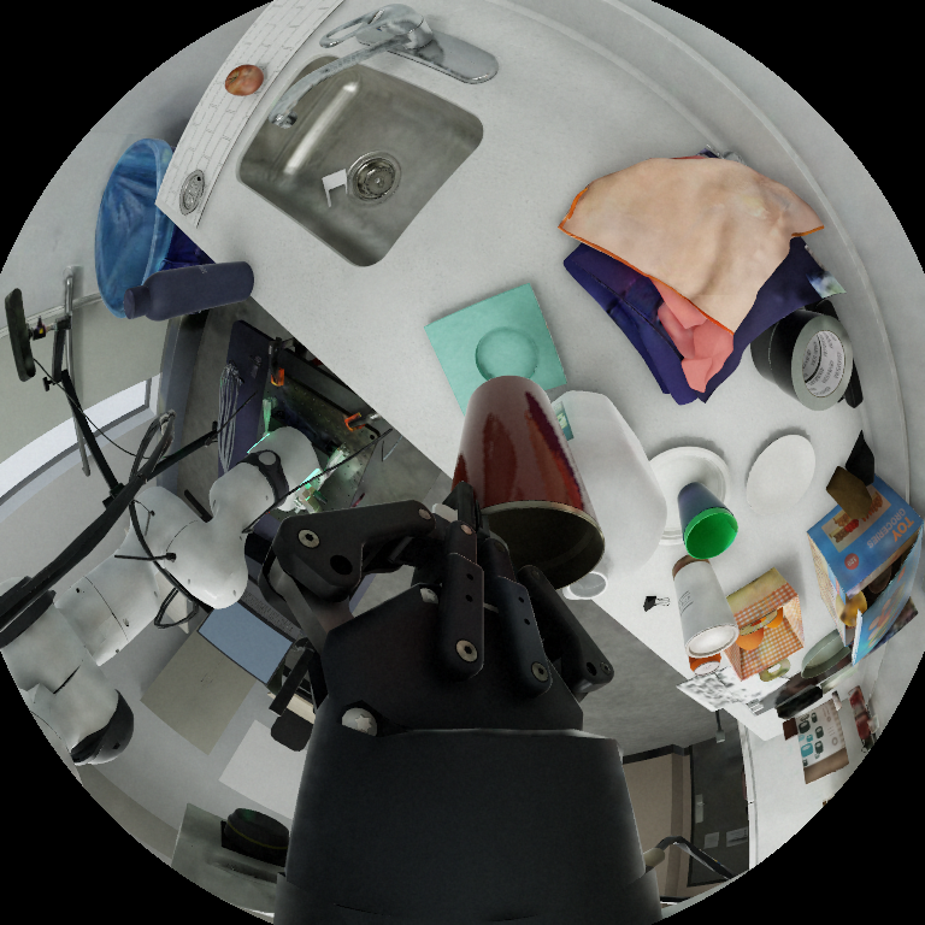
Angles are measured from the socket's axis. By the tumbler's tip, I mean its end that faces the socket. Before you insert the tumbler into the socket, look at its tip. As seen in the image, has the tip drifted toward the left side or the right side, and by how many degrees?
The left side, 11 degrees
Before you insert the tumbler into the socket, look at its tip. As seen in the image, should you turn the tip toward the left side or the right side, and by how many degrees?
The right side, 11 degrees
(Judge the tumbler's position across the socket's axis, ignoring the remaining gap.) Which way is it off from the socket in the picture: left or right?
Right
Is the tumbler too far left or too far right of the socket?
right
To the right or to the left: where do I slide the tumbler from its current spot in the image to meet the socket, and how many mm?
To the left, 21.0 mm
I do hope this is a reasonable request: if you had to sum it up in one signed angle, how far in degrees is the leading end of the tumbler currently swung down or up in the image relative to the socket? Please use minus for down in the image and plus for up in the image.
+12°
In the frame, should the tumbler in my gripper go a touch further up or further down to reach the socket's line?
up
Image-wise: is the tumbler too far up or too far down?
Too far down
